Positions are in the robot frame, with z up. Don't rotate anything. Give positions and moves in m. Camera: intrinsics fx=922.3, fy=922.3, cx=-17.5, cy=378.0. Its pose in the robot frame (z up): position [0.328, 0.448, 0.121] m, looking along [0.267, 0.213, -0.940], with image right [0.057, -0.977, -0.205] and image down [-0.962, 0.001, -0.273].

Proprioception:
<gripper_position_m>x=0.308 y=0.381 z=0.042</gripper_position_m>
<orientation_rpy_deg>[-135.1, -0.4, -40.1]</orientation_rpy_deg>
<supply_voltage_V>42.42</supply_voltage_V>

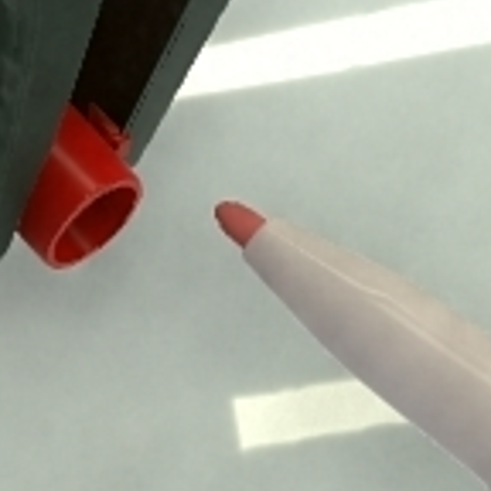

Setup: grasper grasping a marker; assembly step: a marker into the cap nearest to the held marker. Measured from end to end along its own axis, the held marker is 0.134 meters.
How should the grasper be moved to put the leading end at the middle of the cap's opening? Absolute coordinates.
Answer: x=0.307 y=0.391 z=0.042
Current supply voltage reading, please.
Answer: 42.42 V
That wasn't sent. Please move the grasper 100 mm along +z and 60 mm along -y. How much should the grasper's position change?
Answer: x=0.000 y=-0.060 z=0.100
